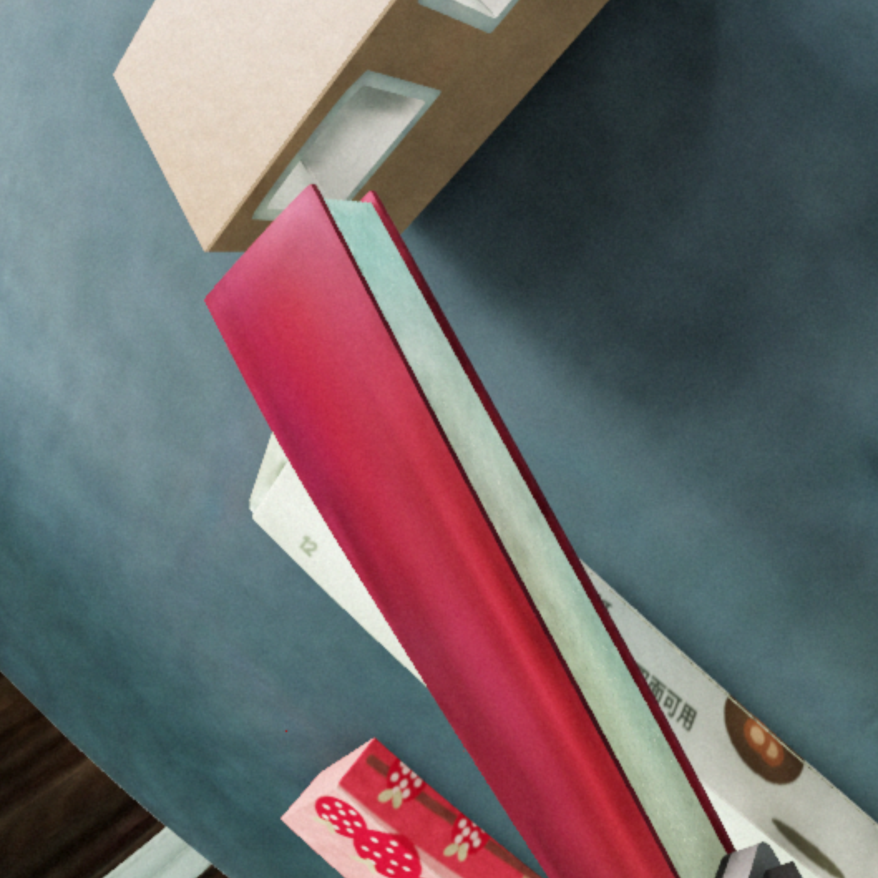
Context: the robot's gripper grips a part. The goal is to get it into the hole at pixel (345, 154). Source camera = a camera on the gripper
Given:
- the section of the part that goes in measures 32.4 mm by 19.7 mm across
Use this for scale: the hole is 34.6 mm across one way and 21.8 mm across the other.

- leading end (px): [287, 245]
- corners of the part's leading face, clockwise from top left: [307, 181], [375, 189], [271, 296], [201, 300]
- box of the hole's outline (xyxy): [263, 83, 426, 213]
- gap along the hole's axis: 18.6 mm
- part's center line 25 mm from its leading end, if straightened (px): [355, 357]
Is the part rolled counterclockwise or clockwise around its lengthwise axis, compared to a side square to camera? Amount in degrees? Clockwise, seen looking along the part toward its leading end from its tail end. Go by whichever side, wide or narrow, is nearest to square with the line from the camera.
counterclockwise, 34°
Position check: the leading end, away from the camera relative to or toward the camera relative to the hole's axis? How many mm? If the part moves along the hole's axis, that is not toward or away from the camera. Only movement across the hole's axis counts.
toward, 14.6 mm
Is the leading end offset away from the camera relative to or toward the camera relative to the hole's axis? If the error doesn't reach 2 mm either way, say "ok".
toward
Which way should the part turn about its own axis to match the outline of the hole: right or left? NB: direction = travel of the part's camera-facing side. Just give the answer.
left
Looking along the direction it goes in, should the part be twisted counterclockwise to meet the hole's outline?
Yes.
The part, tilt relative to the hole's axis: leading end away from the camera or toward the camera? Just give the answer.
toward
